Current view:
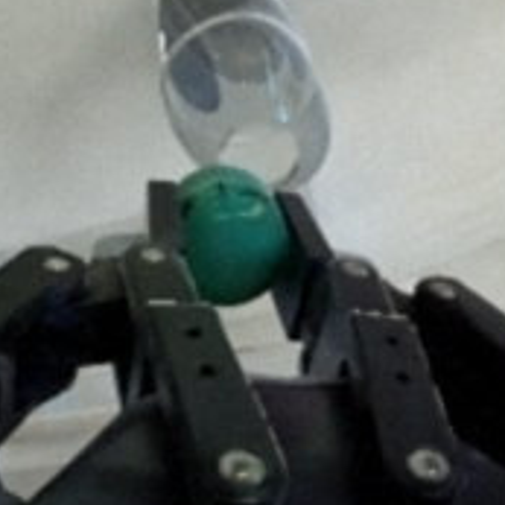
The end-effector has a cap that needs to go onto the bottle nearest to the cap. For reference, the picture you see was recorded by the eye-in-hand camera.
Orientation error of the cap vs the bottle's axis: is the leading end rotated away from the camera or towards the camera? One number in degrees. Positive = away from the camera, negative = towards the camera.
11
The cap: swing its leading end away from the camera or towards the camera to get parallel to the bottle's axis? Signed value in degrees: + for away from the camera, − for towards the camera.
-11
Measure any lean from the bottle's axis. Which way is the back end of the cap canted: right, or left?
It's canted right.
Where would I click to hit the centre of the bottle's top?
(257, 154)
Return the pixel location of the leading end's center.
(218, 218)
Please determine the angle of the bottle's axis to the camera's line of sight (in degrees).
31°
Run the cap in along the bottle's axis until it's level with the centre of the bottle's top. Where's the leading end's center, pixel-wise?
(213, 160)
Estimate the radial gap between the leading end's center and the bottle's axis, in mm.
13 mm
